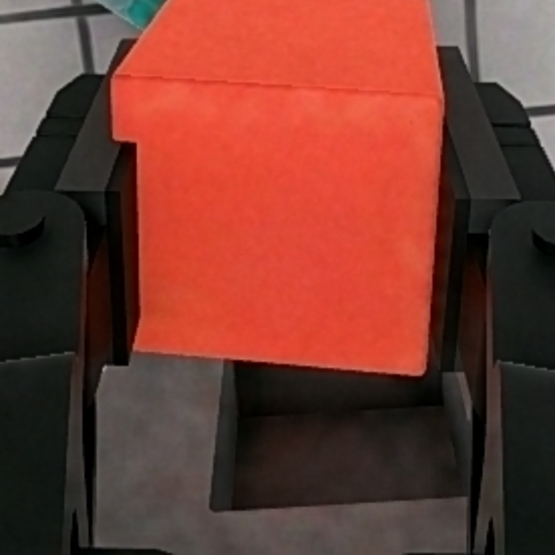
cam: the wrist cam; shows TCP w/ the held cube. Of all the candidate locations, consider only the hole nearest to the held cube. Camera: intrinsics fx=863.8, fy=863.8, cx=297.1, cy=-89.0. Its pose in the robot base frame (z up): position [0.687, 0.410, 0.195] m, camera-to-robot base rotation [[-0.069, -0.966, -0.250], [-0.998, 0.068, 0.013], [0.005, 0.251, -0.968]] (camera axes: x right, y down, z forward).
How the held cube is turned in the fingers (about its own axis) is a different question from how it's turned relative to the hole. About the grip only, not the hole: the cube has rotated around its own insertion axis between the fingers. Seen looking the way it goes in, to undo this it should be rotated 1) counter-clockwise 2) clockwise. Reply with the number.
1
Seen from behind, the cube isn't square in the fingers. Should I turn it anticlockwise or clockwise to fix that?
anticlockwise
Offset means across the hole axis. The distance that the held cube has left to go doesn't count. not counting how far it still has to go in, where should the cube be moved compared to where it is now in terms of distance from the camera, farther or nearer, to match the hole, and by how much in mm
farther, 10.3 mm
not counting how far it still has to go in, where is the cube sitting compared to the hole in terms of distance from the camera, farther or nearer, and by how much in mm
nearer, 10.3 mm
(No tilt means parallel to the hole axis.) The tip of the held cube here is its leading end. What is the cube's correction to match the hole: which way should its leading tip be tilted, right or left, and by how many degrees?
Right, 5 degrees
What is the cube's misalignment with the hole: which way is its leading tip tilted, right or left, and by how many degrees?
Left, 5 degrees
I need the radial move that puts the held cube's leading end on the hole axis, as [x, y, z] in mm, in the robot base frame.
[0.0, -6.1, -10.5]
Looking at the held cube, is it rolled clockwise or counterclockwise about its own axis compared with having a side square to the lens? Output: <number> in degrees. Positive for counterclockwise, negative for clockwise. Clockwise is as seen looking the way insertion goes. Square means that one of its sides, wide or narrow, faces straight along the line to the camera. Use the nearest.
-5
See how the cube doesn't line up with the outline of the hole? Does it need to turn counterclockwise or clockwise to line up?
counterclockwise
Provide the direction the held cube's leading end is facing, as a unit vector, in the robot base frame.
[-1.00, 0.09, 0.02]
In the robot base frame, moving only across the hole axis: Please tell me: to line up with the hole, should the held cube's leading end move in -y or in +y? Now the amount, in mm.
-y, 6.1 mm
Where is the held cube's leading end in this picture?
(285, 270)
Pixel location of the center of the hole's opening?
(339, 396)
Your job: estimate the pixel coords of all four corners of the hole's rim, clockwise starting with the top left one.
(227, 320), (440, 307), (486, 495), (208, 512)
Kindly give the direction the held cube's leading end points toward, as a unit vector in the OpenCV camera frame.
[-0.02, 0.97, 0.23]
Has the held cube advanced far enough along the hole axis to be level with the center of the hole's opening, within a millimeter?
No
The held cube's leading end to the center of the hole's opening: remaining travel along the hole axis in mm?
31.1 mm
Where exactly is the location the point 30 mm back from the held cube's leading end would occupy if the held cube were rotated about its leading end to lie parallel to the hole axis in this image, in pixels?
(268, 64)
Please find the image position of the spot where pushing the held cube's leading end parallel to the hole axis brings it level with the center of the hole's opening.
(301, 457)
